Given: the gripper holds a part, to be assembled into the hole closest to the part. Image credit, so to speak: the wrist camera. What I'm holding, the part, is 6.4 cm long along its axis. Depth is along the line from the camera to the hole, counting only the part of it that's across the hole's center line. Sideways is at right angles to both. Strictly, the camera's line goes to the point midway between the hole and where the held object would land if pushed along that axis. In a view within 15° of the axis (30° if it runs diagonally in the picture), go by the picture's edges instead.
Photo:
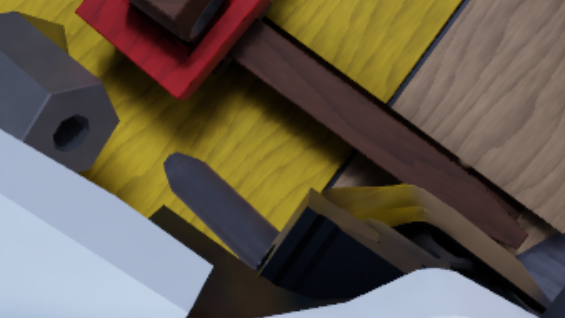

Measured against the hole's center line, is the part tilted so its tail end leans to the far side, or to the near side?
Near side
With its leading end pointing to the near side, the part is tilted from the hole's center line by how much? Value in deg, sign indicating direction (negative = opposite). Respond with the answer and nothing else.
-5
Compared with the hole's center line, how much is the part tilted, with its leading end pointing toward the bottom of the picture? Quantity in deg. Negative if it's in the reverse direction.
-3
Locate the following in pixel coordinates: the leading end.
(172, 161)
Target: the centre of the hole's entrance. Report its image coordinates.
(71, 133)
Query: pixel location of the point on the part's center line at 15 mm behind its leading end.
(221, 208)
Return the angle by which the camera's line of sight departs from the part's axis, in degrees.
48
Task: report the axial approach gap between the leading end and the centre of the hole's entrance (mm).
25
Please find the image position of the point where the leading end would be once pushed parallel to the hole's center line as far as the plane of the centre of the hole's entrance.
(90, 93)
